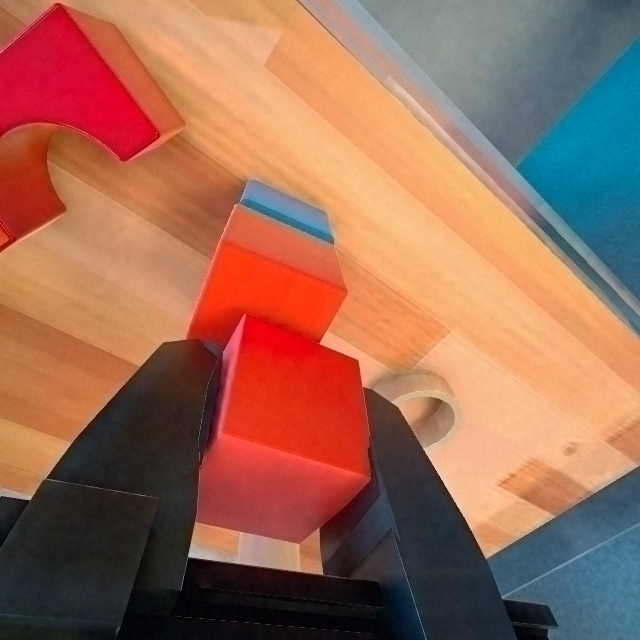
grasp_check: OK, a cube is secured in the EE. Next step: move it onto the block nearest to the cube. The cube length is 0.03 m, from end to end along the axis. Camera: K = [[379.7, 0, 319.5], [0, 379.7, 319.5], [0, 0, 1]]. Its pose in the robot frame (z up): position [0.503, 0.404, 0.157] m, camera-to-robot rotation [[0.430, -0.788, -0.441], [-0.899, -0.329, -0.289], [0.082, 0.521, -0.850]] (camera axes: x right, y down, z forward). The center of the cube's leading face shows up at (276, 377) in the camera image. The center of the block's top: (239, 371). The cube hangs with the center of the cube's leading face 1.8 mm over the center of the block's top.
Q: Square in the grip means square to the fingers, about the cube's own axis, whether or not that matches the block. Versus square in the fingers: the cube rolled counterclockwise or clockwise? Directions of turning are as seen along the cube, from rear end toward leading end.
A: Clockwise
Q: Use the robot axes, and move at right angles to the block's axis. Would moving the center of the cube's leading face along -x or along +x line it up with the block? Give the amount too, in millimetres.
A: -x, 3.2 mm
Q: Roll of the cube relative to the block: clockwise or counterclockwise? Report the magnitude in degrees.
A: Clockwise, 4°
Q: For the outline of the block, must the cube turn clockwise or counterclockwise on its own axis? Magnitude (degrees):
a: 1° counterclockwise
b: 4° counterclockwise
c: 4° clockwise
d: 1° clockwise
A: b
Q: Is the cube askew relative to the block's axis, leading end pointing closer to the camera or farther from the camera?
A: Closer
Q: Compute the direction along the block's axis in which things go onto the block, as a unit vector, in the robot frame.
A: [0.00, 0.00, -1.00]
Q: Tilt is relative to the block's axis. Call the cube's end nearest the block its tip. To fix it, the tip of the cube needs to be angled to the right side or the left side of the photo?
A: It needs to be angled to the left side.
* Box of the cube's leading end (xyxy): [198, 311, 359, 427]
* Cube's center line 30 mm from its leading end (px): (267, 496)
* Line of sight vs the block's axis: 39°
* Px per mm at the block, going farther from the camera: 3.2
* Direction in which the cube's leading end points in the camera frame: [-0.03, -0.61, 0.79]
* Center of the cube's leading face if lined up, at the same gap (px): (239, 376)
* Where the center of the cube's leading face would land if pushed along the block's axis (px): (276, 372)
